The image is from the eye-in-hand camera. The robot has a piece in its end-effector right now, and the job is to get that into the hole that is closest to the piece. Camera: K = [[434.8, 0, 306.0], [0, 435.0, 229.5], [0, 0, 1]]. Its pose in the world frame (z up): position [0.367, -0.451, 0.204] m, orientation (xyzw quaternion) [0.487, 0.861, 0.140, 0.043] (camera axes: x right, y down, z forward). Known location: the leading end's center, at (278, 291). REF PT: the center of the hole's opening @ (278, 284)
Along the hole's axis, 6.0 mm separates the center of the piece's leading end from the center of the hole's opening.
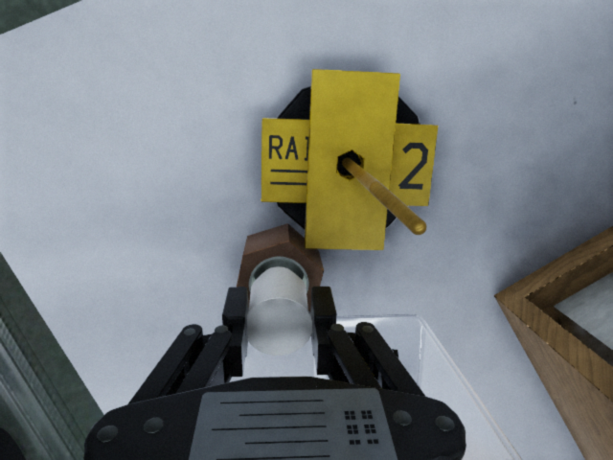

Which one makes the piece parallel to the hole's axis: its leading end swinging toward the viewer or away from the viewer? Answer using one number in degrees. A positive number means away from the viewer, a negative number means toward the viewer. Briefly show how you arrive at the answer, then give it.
Leading end at (278, 291)
20 mm back along its center line: (278, 318)
If it were straight, that would be at (278, 313)
The difference has a component of 5.4 px away from the viewer
At about 2.36 px/mm, that's 5.4 / 2.36 = 2.3 mm
Its back end leans asin(2.3 / 20) = 7° that way, so its leading end points toward the viewer
Answer: 7
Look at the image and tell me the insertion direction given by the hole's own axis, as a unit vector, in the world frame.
[0.00, 0.00, -1.00]
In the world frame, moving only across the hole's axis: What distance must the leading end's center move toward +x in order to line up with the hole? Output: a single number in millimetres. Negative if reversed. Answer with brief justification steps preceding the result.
Move to the right ≈ 0.2 mm, along [-0.51, 0.86, 0.00]
Move away from the viewer ≈ -0.4 mm, along [0.86, 0.51, 0.00]
x: 0.2 × -0.51 + -0.4 × 0.86 = -0.4 mm
Answer: -0.4
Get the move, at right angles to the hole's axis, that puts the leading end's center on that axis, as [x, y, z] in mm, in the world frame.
[-0.5, -0.1, 0.0]
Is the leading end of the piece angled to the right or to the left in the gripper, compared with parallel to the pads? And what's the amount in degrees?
0°
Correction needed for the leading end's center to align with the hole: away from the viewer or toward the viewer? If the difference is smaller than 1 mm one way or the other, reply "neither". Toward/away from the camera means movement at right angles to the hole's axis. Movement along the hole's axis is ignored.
neither
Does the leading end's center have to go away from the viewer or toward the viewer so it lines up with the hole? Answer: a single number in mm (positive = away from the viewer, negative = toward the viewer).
-0.4
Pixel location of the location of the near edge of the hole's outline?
(278, 258)
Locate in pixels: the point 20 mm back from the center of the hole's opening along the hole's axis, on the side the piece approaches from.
(279, 305)
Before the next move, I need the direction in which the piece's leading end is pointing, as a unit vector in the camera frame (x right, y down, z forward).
[-0.06, -0.39, 0.92]
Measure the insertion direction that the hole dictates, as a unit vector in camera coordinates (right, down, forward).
[-0.06, -0.28, 0.96]
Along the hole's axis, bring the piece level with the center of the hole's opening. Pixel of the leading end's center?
(278, 285)
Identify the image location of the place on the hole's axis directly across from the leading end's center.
(278, 290)
